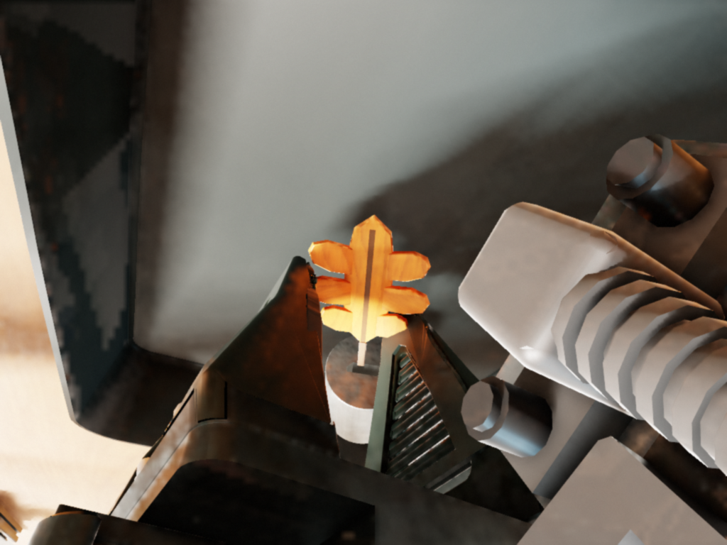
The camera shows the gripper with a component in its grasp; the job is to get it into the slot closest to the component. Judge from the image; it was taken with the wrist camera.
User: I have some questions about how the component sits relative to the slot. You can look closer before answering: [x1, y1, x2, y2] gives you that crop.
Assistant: [310, 270, 440, 400]
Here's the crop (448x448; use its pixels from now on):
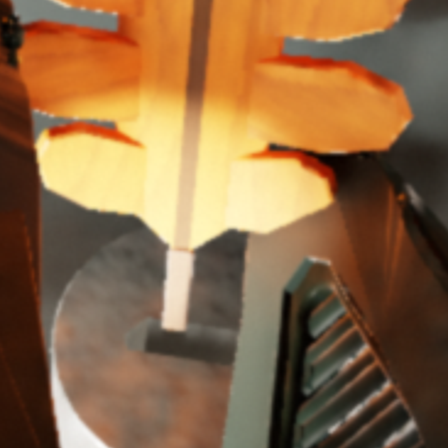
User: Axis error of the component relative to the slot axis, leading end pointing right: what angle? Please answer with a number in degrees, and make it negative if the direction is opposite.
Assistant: 1
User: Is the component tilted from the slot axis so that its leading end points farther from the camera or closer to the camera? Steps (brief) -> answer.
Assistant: If it were straight, the component would be seen about 27° from end-on
It's seen about 36° from end-on
Its rear end leans 36 - 27 = 9° farther from the camera, so its leading end points closer to the camera
Final answer: Closer
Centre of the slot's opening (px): [196, 342]
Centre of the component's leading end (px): [175, 323]
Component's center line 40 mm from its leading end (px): [199, 46]
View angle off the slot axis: 26°
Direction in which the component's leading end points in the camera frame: [-0.06, 0.72, 0.69]
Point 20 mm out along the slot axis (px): [210, 246]
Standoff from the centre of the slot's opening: 2.9 mm
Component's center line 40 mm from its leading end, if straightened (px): [201, 102]
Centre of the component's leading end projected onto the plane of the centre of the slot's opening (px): [173, 336]
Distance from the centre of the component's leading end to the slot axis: 2.4 mm
